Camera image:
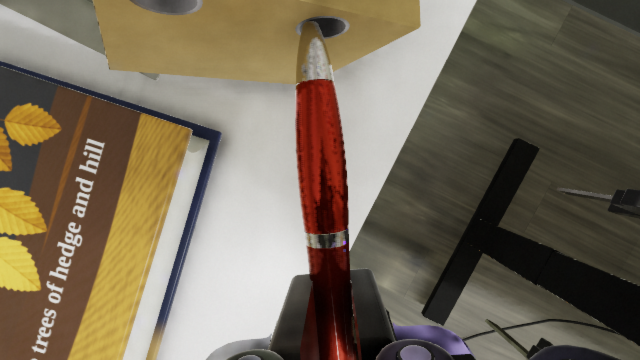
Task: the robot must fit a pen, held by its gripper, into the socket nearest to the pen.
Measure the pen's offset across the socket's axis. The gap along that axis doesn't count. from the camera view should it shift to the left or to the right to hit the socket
to the right
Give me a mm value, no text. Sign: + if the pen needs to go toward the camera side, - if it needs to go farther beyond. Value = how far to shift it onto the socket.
-4.7
